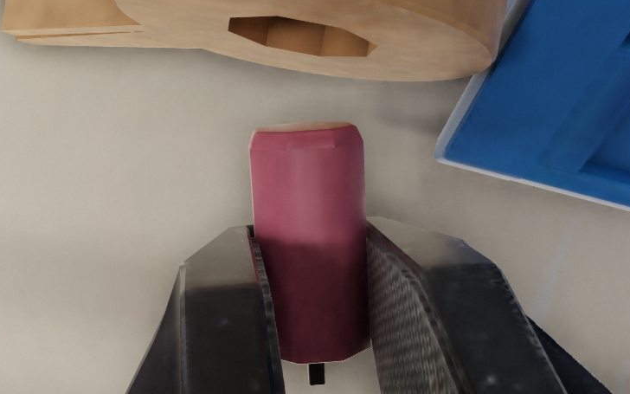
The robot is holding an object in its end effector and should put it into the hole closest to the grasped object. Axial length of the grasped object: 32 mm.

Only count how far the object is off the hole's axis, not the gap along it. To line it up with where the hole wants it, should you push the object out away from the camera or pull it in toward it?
Pull in

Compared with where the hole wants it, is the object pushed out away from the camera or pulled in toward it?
Pushed out

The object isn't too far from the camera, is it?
Yes, it is.

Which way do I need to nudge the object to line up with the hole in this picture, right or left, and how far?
Left, 2.1 mm

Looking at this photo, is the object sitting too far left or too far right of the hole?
It's sitting too far right.

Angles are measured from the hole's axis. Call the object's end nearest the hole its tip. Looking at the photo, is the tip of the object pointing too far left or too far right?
It's pointing too far left.

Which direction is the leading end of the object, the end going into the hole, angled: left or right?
left

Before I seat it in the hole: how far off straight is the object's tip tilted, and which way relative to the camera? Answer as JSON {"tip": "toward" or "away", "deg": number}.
{"tip": "toward", "deg": 11}

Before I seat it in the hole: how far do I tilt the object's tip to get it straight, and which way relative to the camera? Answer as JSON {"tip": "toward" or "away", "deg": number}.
{"tip": "away", "deg": 11}
